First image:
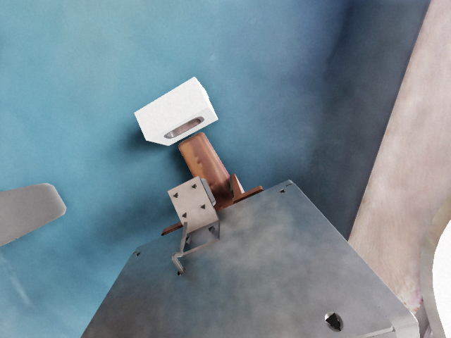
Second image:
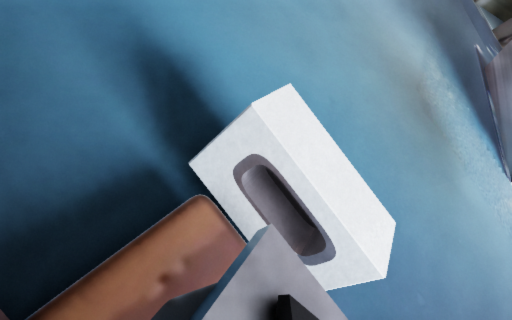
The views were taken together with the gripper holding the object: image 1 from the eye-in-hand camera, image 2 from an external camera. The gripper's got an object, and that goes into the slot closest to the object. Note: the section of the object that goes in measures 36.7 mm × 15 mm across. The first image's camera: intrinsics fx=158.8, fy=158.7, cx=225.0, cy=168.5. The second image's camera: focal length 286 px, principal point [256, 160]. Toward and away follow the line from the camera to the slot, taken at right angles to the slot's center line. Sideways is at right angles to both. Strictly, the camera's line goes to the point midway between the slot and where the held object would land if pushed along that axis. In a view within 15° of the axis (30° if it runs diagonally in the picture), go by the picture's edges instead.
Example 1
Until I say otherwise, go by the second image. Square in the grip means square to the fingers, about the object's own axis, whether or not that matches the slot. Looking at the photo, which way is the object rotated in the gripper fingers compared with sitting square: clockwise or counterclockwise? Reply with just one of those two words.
clockwise

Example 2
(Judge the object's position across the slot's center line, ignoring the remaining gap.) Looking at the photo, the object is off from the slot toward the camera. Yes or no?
No

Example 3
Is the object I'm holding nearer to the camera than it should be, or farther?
It's farther than it should be.

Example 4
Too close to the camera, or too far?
Too far.

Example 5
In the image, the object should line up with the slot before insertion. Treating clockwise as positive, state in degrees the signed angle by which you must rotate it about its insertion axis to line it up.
-2°

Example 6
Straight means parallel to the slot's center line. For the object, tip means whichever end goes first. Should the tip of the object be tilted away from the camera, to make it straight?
Yes

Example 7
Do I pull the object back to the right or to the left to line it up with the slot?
right

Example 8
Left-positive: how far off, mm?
12.1 mm

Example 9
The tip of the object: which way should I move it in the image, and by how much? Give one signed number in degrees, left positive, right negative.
2°
